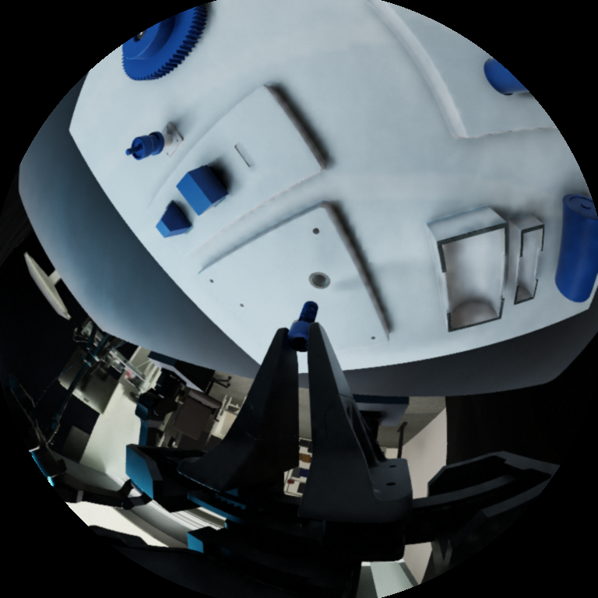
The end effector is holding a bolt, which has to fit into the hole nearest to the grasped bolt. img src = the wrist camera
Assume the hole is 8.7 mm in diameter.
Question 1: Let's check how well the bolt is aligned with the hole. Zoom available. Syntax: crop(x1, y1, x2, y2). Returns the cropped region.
crop(260, 240, 370, 350)
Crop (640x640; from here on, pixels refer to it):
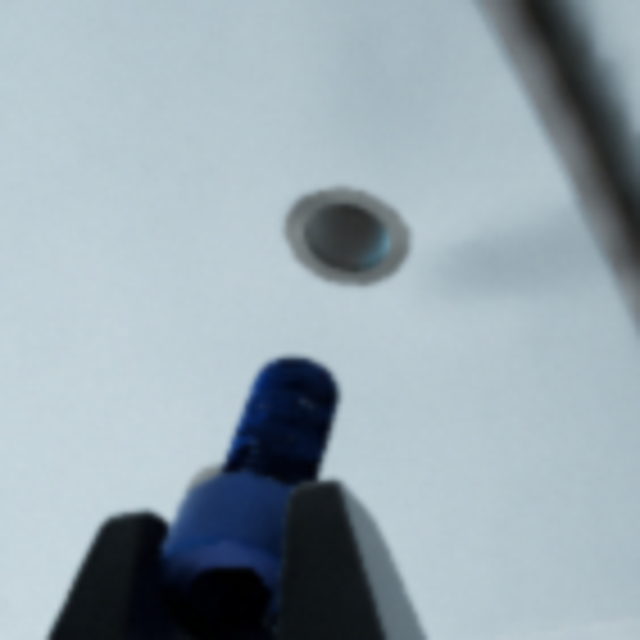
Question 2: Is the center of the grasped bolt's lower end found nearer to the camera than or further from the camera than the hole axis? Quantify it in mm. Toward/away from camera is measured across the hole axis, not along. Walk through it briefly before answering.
Leading end at [297, 389], hole at [346, 238]
Gap along the axis ≈ 17.1 mm
Pushed straight in, it lands at [331, 274]
Its miss has a component of 38.5 px further from the camera
Scale that way ≈ 7.34 px/mm
Offset = 38.5 / 7.34 = 5.2 mm
=> 5.2 mm further
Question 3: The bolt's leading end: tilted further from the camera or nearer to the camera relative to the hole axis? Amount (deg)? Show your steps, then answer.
Leading end at [297, 389]
20 mm back along its center line: [254, 527]
If it were straight, that would be at [245, 557]
The difference has a component of 27.2 px nearer to the camera
At about 6.93 px/mm, that's 27.2 / 6.93 = 3.9 mm
Its back end leans asin(3.9 / 20) = 11° that way, so its leading end points further from the camera
=> 11° further
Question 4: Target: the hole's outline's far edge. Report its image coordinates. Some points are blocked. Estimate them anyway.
[337, 269]
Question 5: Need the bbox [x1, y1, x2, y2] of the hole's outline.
[304, 203, 389, 271]
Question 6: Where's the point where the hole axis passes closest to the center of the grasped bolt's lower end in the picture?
[312, 354]
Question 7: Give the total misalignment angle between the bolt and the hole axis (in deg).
11
